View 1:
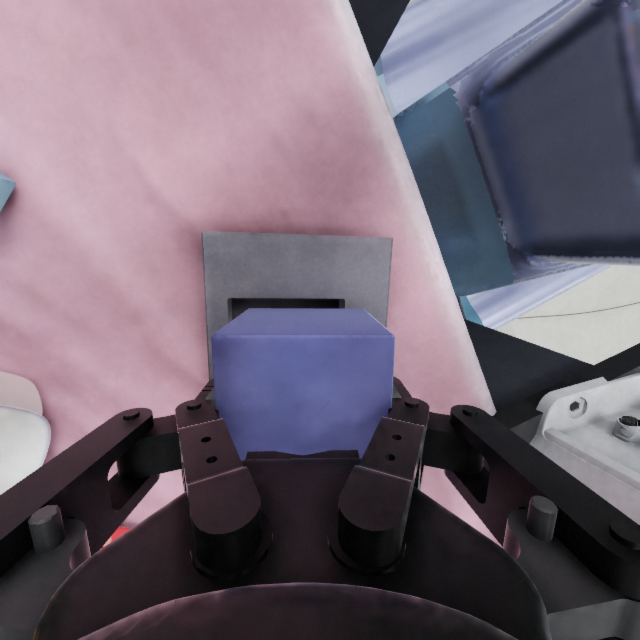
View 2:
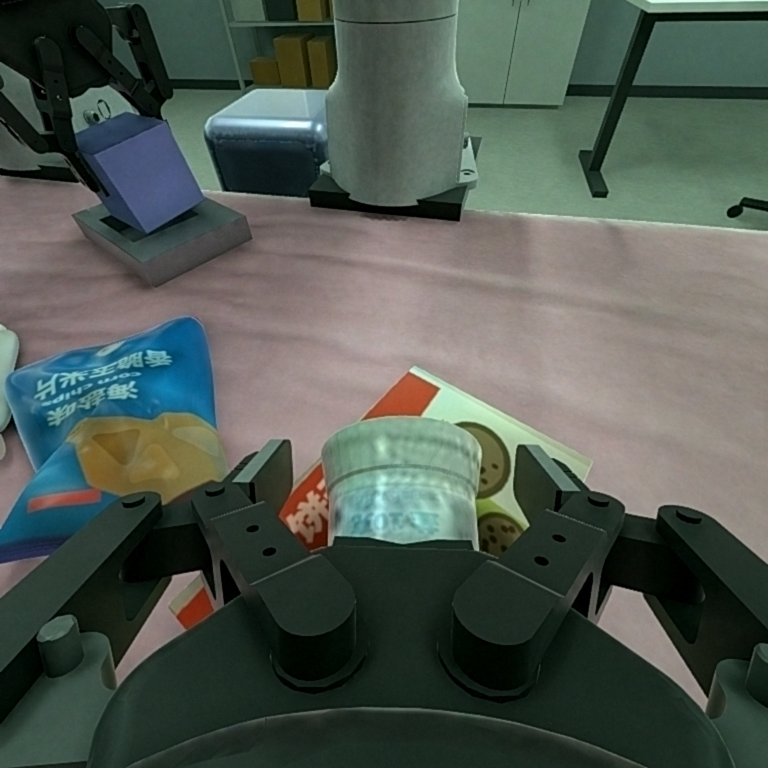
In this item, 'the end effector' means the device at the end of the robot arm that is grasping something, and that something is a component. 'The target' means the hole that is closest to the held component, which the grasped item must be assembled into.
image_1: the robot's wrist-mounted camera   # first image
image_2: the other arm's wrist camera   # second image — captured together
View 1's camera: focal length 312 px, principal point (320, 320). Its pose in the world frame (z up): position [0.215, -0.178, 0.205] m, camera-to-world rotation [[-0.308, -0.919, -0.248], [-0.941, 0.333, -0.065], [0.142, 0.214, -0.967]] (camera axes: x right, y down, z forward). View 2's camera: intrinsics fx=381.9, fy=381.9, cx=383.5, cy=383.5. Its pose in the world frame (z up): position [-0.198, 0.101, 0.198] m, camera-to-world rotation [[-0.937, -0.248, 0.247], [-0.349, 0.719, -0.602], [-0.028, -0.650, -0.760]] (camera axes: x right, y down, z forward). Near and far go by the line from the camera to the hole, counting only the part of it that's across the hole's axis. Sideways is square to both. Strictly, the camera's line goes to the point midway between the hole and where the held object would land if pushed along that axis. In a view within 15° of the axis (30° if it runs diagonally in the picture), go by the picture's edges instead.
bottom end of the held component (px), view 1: (306, 367)
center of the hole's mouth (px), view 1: (287, 357)
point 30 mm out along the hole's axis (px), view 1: (290, 377)
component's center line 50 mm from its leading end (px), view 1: (305, 405)
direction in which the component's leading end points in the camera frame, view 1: [-0.03, -0.18, 0.98]
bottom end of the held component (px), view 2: (158, 207)
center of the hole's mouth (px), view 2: (149, 217)
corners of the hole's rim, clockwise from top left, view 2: (98, 219), (162, 195), (199, 214), (133, 242)
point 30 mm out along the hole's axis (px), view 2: (133, 185)
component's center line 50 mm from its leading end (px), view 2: (124, 153)
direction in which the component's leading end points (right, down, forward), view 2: [0.13, 0.59, 0.79]
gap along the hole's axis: 6.3 mm
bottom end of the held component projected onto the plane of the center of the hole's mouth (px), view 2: (161, 214)
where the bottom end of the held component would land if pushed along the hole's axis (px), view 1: (305, 364)
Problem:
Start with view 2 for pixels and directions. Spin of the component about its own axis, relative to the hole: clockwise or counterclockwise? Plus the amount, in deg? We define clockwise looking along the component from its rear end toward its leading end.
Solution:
counterclockwise, 1°
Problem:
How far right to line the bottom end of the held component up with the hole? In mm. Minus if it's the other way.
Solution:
-11.7
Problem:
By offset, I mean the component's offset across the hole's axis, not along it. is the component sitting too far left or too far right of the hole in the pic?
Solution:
too far right
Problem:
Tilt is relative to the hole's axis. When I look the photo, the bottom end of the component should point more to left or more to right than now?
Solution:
left
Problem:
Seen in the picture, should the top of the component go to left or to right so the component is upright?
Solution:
right
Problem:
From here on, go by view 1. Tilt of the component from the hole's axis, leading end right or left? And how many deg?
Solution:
right, 6°
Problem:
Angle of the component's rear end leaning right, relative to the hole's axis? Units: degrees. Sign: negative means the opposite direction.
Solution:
-6
